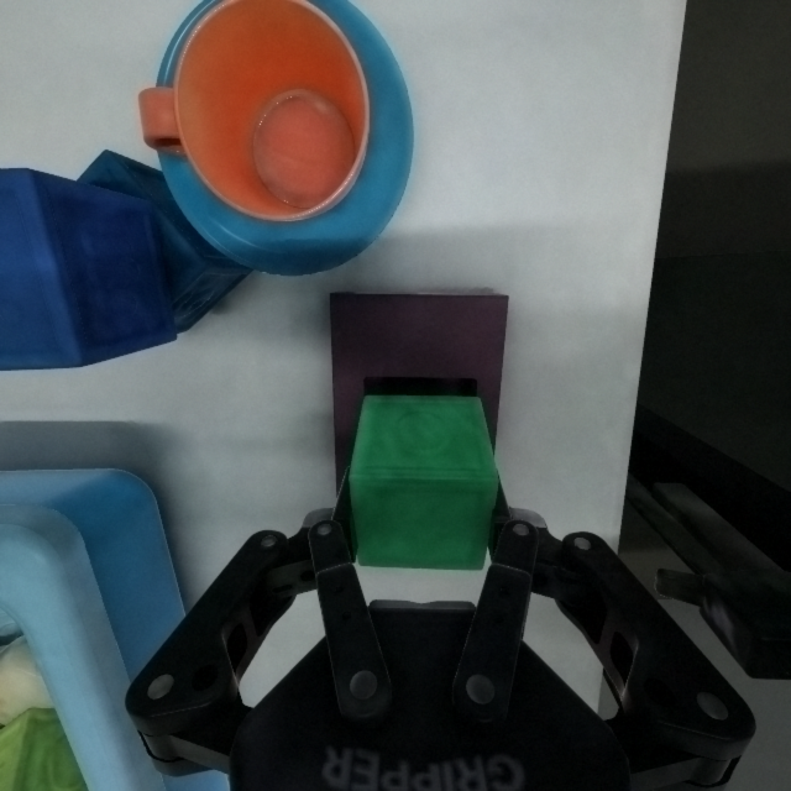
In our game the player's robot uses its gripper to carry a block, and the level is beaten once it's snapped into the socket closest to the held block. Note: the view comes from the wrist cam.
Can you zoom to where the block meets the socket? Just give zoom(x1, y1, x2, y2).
zoom(300, 300, 570, 570)
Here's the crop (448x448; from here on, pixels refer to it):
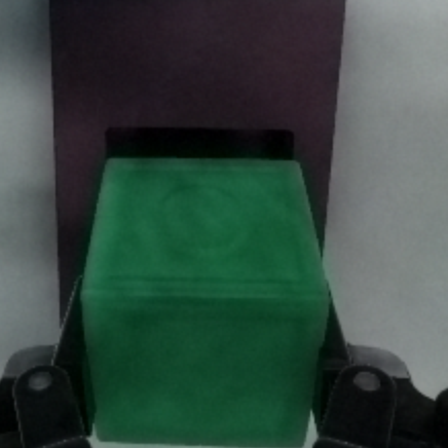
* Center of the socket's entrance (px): (197, 217)
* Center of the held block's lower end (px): (200, 231)
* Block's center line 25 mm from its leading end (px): (200, 291)
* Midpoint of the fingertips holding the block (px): (200, 294)
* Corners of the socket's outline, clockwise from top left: (105, 125), (295, 130), (282, 302), (107, 297)
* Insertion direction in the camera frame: [0.04, -0.29, 0.96]
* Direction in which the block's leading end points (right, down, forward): [0.05, -0.55, 0.83]
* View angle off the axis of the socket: 21.8°
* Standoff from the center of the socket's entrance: 10.2 mm
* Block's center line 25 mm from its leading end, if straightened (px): (202, 268)
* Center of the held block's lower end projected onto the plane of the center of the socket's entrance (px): (199, 218)
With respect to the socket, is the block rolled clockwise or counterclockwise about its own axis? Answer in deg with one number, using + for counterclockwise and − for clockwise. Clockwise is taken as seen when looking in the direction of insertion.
0.7
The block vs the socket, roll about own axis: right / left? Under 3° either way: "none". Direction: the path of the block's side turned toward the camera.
none
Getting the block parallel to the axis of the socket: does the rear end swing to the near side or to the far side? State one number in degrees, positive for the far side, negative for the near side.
-16.6
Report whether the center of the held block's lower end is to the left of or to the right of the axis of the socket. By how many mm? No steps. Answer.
0.7 mm right
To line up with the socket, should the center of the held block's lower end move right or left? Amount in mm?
0.7 mm left
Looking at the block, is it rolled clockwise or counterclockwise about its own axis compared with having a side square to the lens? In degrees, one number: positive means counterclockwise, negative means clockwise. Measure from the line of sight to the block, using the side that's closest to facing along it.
-1.2
